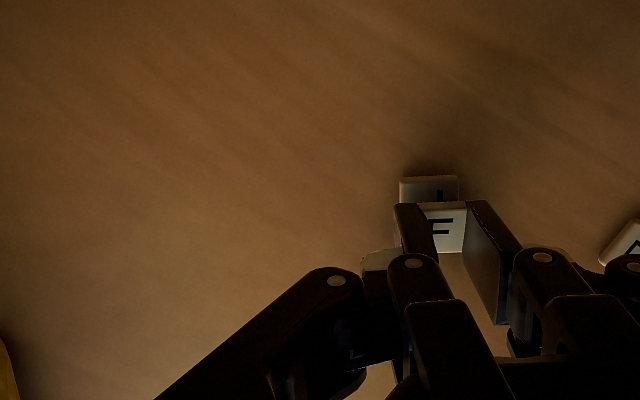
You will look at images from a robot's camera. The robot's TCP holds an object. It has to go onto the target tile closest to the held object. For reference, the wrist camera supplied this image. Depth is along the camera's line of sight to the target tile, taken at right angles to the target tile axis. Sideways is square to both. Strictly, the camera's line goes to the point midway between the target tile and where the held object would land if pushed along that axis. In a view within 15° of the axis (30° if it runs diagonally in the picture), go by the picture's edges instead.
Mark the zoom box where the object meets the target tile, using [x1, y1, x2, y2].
[390, 170, 520, 300]
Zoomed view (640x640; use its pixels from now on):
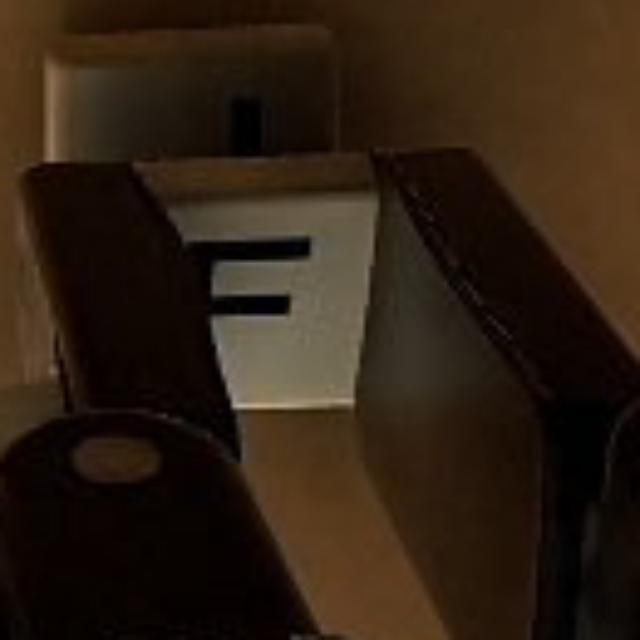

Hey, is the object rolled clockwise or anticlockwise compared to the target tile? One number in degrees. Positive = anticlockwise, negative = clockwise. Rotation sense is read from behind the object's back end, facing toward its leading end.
-1

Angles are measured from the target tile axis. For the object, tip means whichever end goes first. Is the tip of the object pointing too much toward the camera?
Yes

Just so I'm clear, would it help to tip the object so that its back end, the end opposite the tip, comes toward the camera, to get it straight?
Yes

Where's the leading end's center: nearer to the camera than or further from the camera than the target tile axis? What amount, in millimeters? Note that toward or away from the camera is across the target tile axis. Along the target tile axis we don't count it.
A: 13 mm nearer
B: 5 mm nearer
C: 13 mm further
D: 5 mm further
D
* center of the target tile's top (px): (196, 181)
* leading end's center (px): (232, 266)
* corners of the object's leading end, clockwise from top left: (95, 156), (397, 144), (361, 368), (79, 379)
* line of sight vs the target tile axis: 25°
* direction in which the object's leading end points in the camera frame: [-0.01, -0.61, 0.80]
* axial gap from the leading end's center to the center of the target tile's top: 4 mm
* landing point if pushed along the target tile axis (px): (221, 241)
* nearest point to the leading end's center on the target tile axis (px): (207, 205)
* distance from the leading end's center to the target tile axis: 5 mm
